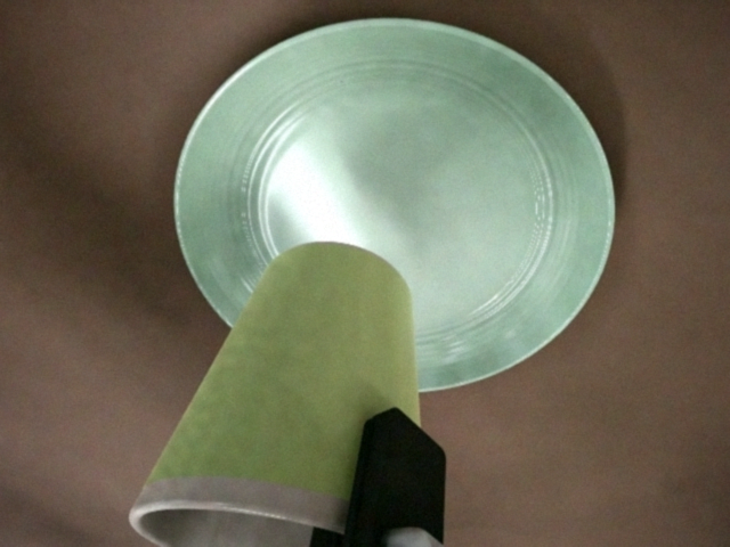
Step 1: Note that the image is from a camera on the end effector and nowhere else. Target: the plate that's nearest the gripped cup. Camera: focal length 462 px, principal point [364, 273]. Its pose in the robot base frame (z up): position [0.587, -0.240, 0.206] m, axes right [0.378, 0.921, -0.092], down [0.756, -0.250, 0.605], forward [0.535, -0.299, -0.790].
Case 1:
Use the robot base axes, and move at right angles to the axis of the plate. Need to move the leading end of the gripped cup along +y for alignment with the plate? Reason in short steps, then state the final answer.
Move right ≈ 17.2 mm, along [0.49, 0.87, 0.00]
Move to the far side ≈ 10.1 mm, along [0.87, -0.49, 0.00]
y: 17.2 × 0.87 + 10.1 × -0.49 = 10.0 mm
Answer: Yes

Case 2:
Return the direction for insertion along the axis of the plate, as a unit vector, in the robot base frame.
[0.00, 0.00, -1.00]

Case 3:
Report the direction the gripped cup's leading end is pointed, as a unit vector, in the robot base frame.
[-0.14, 0.10, -0.98]

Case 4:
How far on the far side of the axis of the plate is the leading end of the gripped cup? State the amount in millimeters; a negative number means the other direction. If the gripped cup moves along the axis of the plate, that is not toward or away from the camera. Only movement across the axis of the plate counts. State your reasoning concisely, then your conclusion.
Leading end at [338, 291], plate at [384, 257]
Gap along the axis ≈ 41.3 mm
Pushed straight in, it lands at [351, 234]
Its miss has a component of 18.1 px to the near side
Scale that way ≈ 1.78 px/mm
Offset = 18.1 / 1.78 = 10.2 mm
Answer: -10.2

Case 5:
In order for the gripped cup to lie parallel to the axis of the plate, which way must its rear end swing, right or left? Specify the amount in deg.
1 deg right

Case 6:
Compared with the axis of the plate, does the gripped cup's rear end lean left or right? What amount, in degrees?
1 deg left

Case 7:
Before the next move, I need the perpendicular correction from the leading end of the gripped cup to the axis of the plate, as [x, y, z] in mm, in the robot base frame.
[17.3, 10.0, 0.0]

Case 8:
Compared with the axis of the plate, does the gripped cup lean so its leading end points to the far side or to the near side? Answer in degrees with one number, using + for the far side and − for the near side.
-10

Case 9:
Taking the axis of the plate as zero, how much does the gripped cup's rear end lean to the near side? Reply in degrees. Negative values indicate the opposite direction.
-10

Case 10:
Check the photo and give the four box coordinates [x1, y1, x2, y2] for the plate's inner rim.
[180, 28, 607, 390]

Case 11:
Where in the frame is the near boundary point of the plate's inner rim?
[427, 29]

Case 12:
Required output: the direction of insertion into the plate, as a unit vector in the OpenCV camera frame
[0.09, -0.61, 0.79]

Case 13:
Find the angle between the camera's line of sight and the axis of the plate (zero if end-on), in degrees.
36

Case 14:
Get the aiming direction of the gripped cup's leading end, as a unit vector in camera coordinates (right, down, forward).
[0.13, -0.73, 0.67]

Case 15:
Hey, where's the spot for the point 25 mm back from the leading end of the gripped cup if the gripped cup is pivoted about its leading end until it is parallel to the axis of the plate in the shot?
[328, 338]

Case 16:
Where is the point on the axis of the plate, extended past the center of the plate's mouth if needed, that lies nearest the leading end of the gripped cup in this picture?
[378, 317]

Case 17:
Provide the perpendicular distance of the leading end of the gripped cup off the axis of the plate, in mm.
20.0
